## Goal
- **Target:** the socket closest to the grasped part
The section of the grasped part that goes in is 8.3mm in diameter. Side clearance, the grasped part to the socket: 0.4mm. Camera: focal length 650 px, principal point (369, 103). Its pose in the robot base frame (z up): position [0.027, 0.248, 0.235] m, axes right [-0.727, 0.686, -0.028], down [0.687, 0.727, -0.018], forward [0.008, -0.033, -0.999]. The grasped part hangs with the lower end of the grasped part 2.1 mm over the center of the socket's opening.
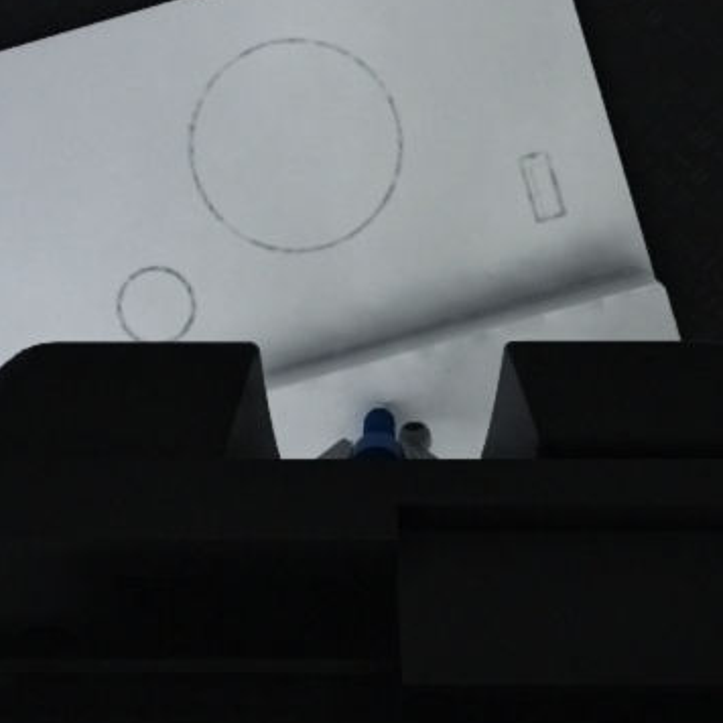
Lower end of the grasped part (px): (379, 423)
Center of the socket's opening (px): (414, 439)
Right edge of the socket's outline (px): (431, 439)
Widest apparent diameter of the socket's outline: 34 px
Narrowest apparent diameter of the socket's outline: 33 px
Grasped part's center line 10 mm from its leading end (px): (378, 440)
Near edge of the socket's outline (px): (414, 422)
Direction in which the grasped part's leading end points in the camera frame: [0.05, 0.07, 1.00]
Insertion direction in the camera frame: [0.03, 0.02, 1.00]
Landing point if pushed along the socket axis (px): (379, 419)
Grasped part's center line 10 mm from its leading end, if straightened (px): (379, 442)

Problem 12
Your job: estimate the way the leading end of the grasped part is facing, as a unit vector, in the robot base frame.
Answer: [0.02, 0.05, -1.00]

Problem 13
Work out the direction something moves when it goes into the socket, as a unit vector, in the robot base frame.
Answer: [0.00, 0.00, -1.00]

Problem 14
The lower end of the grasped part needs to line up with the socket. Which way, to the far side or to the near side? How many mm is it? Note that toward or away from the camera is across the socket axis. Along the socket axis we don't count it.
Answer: 5 mm to the far side

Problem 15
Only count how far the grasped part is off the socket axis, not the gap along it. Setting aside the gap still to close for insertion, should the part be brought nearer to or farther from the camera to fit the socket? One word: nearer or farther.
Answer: farther

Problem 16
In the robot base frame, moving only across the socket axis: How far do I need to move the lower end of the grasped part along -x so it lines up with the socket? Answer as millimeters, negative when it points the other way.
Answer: 3

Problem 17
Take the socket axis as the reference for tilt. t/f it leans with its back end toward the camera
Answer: true

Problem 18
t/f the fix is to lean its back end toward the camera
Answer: false

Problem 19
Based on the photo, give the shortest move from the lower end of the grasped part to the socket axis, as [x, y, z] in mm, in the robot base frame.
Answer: [-3.3, 10.1, 0.0]
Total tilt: 3°
